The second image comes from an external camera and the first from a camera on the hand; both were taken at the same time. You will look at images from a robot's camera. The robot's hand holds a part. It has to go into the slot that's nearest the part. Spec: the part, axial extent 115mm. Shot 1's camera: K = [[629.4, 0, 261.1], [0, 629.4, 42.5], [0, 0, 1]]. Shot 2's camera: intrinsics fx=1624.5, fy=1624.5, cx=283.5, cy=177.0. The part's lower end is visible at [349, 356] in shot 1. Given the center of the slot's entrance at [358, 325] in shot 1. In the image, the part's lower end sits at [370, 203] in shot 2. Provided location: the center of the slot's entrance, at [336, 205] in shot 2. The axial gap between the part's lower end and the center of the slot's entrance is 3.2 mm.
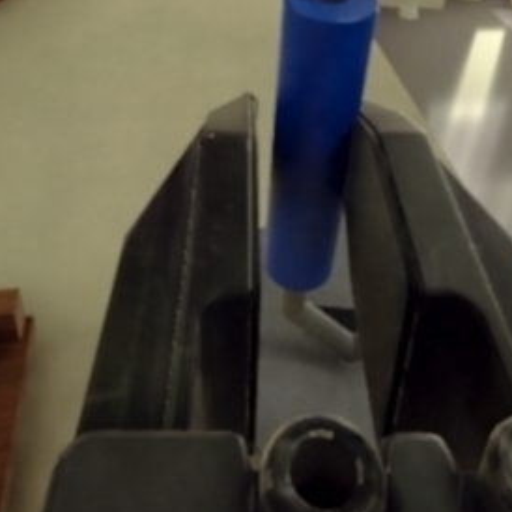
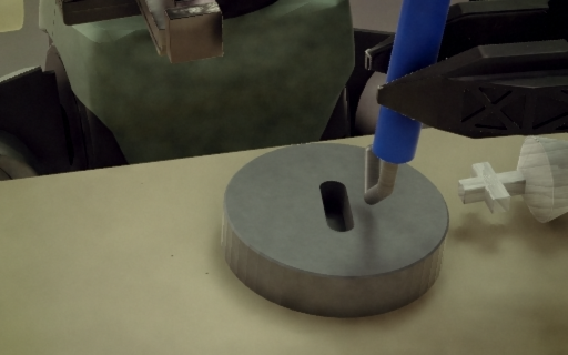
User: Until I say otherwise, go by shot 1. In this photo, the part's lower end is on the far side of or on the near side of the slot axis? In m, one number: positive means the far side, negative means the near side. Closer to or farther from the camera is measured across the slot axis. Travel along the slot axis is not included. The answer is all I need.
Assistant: -0.0103

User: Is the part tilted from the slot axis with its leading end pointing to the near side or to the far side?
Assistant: far side

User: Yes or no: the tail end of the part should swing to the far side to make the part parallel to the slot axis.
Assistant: yes

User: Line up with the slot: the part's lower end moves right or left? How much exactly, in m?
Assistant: 0.0004 m right
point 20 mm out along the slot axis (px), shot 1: [372, 264]
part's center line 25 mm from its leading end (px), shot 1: [365, 282]
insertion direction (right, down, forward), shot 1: [-0.07, 0.86, 0.50]
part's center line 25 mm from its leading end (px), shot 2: [384, 138]
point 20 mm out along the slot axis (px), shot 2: [342, 153]
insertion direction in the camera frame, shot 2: [-0.07, 0.81, 0.58]
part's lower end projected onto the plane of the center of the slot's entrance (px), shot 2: [369, 211]
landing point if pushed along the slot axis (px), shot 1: [347, 365]
